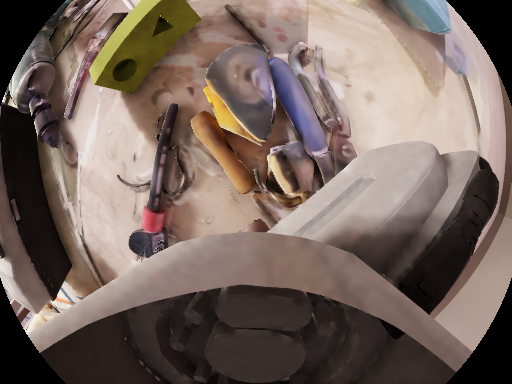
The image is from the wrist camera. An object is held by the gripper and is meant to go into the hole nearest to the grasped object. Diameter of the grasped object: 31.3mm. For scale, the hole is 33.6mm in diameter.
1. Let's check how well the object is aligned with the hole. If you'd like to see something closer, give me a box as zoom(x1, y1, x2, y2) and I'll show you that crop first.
zoom(10, 30, 320, 340)
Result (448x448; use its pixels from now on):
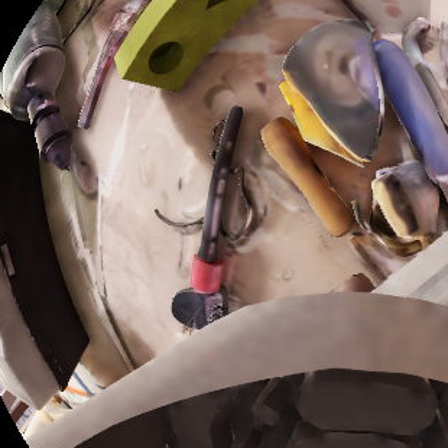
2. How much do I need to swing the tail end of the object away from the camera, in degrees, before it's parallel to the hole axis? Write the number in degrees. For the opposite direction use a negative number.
16
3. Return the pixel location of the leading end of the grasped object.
(340, 284)
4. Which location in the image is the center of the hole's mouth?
(166, 58)
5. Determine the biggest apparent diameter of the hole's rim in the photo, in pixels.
40 px
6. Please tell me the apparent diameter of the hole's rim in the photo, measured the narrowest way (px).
27 px
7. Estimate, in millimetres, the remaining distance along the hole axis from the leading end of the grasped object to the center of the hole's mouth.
231.4 mm
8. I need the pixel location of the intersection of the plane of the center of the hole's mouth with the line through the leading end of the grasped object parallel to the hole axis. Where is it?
(173, 53)
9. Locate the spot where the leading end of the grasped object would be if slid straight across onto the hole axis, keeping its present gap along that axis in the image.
(331, 292)
